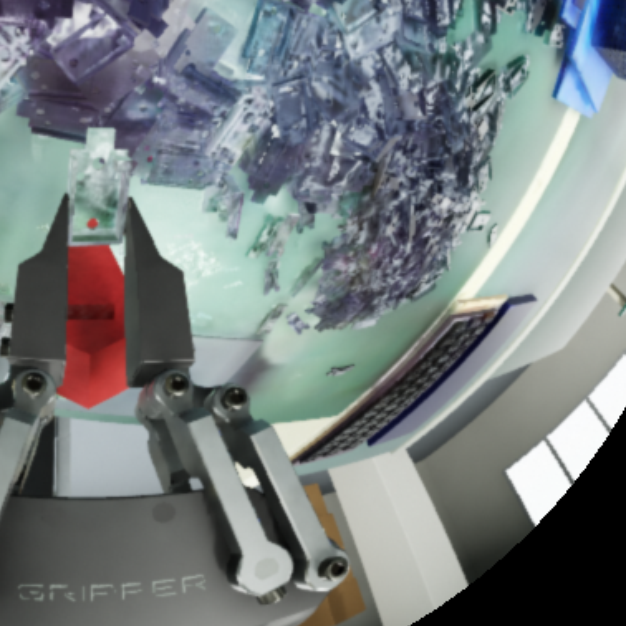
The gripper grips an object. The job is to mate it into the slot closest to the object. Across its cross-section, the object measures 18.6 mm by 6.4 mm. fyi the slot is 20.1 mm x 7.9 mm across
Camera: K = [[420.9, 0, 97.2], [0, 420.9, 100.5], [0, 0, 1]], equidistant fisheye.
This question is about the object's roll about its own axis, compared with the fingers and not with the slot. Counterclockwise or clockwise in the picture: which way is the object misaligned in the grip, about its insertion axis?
counterclockwise

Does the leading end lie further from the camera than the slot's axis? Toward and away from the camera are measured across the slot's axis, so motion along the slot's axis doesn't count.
Yes

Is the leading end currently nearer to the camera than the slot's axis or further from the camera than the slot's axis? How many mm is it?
3.1 mm further

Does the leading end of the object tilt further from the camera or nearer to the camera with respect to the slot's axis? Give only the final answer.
Nearer

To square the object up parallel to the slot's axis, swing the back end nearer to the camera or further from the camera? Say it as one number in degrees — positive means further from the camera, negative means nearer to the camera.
-12

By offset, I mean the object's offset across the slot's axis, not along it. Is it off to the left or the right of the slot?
right

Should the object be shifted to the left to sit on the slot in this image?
Yes

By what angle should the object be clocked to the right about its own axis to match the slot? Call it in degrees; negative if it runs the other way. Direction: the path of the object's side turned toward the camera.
-10

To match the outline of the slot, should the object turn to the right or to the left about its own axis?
Left

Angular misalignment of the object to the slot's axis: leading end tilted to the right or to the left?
Left

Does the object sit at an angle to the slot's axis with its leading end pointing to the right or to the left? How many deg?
3° left

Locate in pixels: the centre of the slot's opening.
[88, 311]

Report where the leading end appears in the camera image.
[93, 241]

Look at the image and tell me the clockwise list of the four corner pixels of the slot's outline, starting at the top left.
[61, 303], [114, 303], [116, 319], [61, 319]

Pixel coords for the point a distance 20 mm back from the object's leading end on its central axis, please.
[98, 184]

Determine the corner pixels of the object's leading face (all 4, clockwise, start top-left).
[63, 237], [117, 235], [122, 244], [66, 246]

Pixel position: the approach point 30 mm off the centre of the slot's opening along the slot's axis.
[89, 252]

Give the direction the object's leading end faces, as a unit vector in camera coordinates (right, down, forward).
[-0.09, 0.99, 0.14]

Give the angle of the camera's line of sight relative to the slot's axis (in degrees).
41

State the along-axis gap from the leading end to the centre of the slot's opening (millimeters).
32.6

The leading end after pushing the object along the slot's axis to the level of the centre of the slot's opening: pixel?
[91, 305]

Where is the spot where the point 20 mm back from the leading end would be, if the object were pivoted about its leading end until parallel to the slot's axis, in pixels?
[94, 190]
